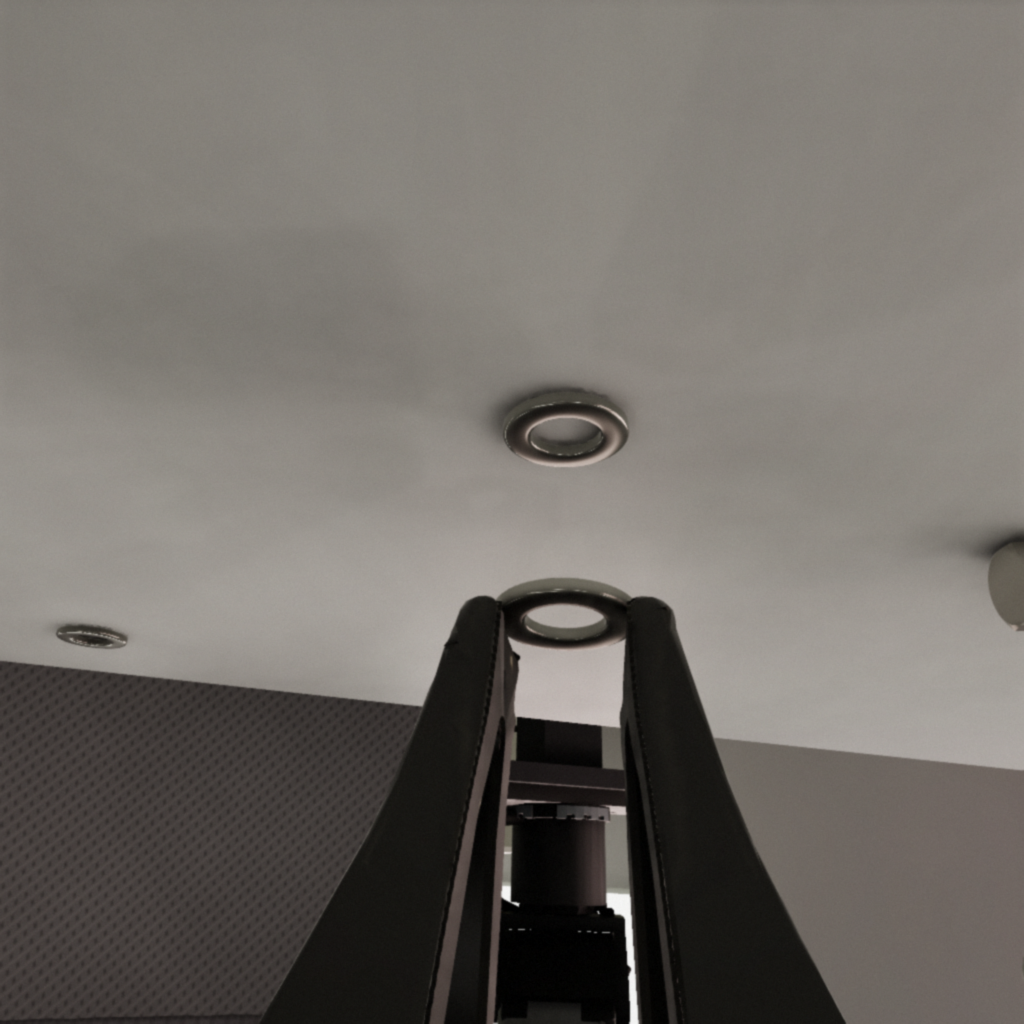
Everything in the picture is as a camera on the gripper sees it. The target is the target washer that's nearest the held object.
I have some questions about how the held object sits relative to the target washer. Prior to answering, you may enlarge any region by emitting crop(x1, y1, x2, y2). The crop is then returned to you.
crop(360, 370, 730, 740)
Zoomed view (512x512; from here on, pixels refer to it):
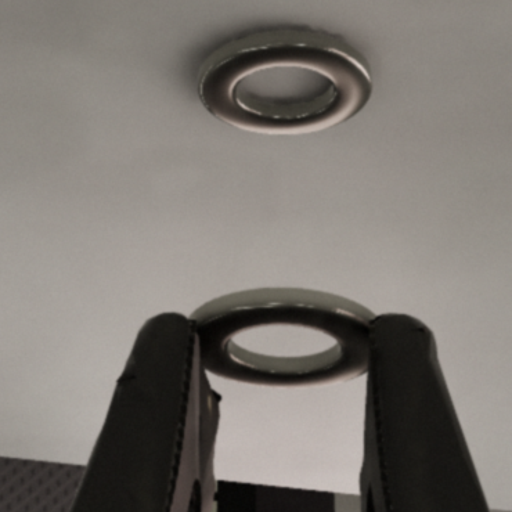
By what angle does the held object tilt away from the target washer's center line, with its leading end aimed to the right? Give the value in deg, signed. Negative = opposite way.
1
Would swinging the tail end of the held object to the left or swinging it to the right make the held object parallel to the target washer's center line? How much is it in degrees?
right, 1°
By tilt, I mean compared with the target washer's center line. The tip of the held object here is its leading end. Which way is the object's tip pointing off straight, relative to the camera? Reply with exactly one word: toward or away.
away
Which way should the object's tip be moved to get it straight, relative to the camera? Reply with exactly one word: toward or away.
toward
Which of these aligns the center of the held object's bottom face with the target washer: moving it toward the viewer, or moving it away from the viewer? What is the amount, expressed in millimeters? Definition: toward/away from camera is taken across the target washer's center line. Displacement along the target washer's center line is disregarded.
away, 2.7 mm
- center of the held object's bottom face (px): x=284, y=333
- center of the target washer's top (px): x=284, y=94
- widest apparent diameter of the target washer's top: 176 px
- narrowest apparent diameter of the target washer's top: 91 px
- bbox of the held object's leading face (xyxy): [184, 286, 385, 373]
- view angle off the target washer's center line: 59°
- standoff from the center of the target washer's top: 28.8 mm
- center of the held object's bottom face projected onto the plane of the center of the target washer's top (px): x=282, y=82
